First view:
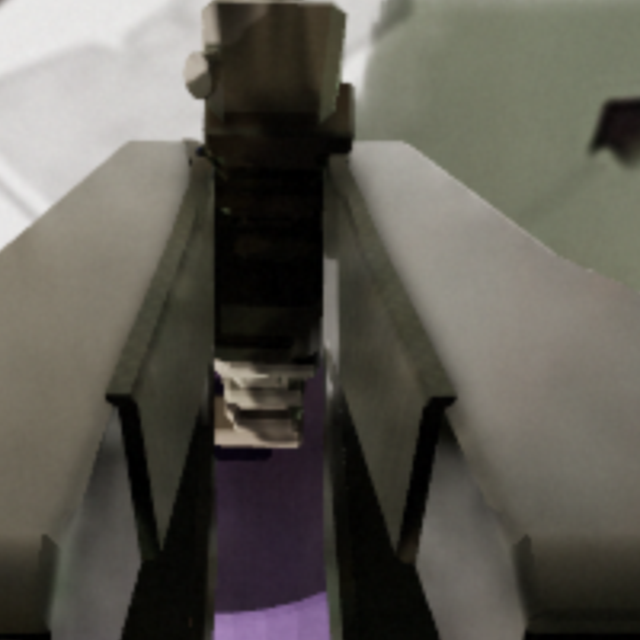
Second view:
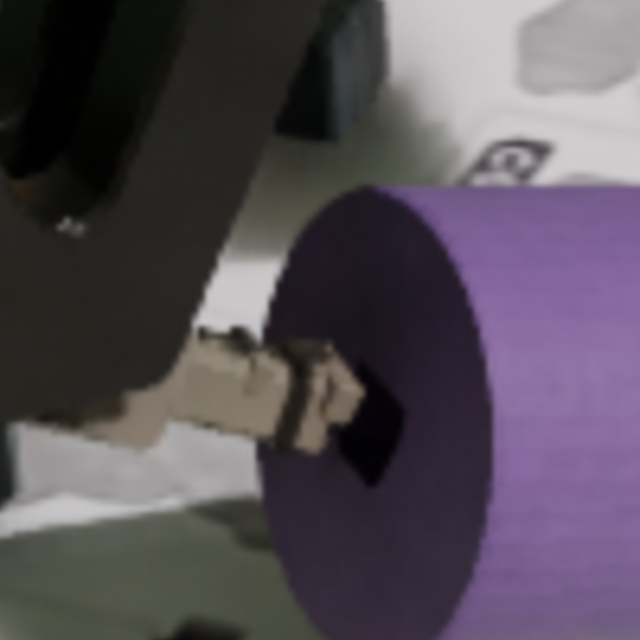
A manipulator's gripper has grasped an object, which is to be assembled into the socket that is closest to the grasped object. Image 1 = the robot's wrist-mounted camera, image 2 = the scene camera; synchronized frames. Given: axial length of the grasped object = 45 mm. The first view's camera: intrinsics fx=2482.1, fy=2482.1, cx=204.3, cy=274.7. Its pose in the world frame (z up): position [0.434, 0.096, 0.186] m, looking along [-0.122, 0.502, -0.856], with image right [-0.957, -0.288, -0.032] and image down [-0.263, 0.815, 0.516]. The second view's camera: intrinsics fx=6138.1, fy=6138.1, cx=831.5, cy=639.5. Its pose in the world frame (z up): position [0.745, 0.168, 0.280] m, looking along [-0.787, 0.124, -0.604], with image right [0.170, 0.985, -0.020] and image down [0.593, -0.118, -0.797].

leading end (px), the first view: (257, 404)
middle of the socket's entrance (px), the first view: (223, 419)
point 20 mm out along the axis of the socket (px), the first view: (203, 226)
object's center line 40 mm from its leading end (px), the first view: (264, 96)
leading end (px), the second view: (328, 406)
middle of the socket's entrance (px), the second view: (370, 429)
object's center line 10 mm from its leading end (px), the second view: (202, 376)
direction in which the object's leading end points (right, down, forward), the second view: [0.78, 0.18, 0.60]
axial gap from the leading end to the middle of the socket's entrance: 2.1 mm
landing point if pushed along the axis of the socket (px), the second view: (355, 405)
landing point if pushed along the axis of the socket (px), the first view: (259, 422)
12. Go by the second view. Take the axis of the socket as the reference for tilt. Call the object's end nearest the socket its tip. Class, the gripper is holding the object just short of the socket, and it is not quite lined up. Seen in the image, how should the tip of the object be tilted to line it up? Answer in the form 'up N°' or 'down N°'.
up 13°
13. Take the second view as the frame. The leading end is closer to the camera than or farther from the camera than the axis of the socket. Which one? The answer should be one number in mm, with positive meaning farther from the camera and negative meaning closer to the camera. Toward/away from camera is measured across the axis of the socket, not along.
1.9
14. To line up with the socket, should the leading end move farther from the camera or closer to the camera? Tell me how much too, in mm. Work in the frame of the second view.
closer, 1.9 mm
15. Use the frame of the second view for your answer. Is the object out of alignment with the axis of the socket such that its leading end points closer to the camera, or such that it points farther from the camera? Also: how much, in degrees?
farther, 4°
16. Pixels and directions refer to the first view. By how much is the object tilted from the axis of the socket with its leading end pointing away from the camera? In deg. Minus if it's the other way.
13
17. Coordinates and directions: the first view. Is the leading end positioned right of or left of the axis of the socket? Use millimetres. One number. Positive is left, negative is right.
-2.4
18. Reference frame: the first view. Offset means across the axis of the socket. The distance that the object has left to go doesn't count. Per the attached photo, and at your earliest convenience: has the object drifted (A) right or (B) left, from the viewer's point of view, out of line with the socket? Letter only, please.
A
